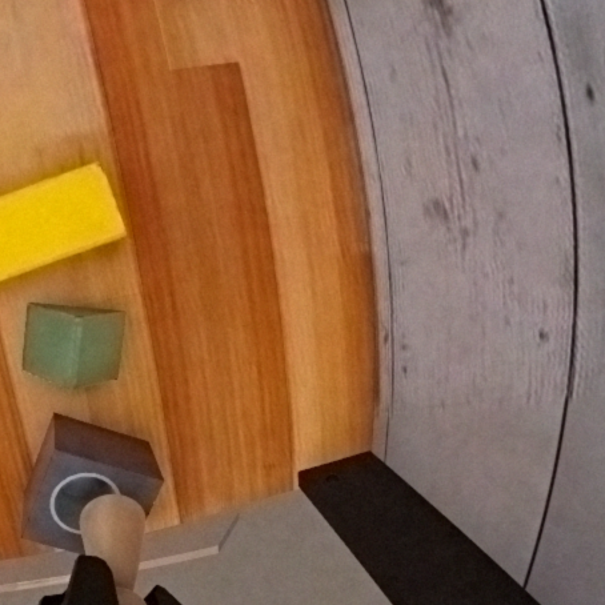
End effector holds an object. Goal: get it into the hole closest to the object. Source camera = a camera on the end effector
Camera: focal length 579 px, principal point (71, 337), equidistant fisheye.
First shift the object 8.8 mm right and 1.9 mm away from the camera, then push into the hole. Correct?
No. That move goes the wrong way. Tilt the object's tail end 5 degrees right and 3 degrees toward the camera, pivoting on its leading end. Move the object 8.8 mm left and 1.9 mm away from the camera. Then push it straight in.
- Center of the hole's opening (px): (86, 504)
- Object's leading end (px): (112, 521)
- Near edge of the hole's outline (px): (81, 476)
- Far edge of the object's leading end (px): (116, 546)
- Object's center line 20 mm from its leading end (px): (113, 556)
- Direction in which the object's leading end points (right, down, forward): [0.04, -0.30, 0.95]
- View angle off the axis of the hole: 30 degrees
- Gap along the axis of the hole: 18.2 mm
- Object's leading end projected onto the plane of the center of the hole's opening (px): (107, 496)
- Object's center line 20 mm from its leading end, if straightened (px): (118, 552)
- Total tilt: 6 degrees
